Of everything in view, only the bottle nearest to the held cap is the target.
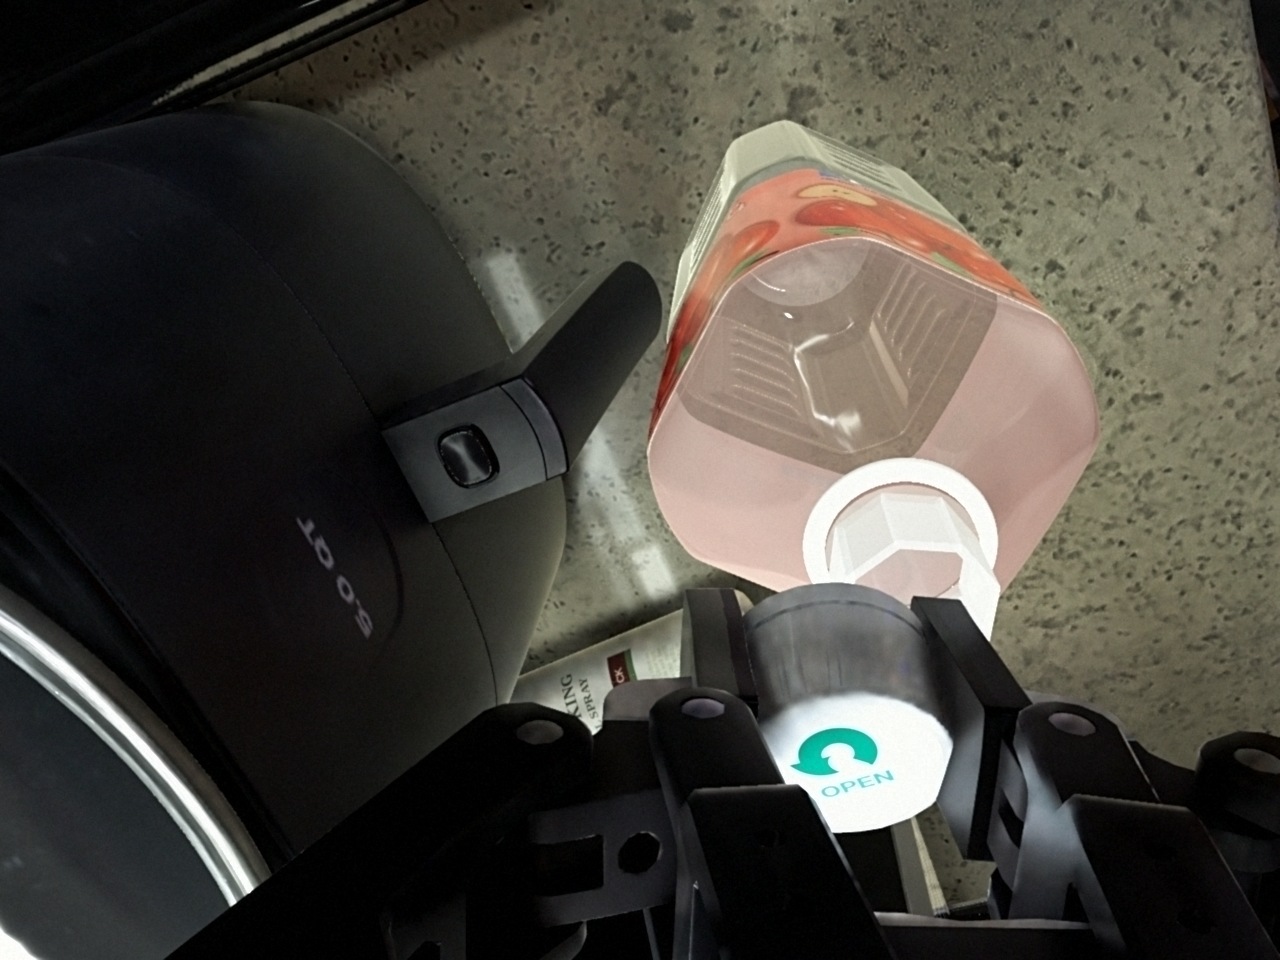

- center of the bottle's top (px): (918, 609)
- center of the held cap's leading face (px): (824, 658)
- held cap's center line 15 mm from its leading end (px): (836, 735)
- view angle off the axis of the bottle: 32.2°
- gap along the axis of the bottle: 0.007 m
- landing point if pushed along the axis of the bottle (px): (820, 635)
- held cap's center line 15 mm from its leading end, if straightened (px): (834, 718)
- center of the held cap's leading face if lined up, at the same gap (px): (926, 632)

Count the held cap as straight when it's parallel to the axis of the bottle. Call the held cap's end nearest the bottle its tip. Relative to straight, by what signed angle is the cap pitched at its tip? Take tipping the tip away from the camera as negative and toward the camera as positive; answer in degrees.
+12.3°

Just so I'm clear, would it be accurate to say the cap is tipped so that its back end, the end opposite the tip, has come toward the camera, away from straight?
No

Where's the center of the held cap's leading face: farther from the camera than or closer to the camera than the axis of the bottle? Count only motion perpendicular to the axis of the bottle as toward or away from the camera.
farther

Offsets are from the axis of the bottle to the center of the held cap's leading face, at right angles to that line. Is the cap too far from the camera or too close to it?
Too far from the camera, by 1 mm.
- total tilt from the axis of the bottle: 12.4°
